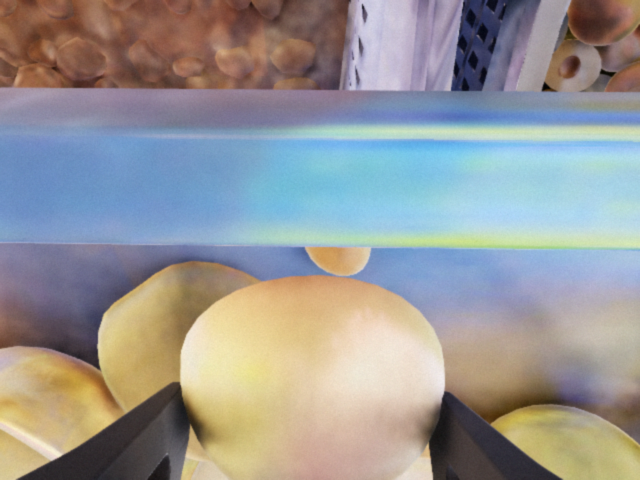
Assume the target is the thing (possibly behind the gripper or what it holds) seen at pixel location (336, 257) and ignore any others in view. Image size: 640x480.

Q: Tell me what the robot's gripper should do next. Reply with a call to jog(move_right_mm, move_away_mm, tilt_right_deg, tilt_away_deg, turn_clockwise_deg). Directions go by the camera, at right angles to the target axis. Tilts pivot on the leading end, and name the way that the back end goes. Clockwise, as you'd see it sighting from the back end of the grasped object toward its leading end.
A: jog(5.3, -3.5, 0, -2, 0)
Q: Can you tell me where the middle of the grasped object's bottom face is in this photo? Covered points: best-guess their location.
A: (313, 371)
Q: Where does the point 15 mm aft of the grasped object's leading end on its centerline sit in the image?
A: (312, 434)
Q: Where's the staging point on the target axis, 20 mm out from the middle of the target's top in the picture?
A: (337, 309)
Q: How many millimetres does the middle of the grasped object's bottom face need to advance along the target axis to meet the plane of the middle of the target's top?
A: 35.6 mm
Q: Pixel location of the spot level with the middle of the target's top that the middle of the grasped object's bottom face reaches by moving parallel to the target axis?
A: (316, 267)
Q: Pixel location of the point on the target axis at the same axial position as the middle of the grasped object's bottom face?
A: (338, 360)
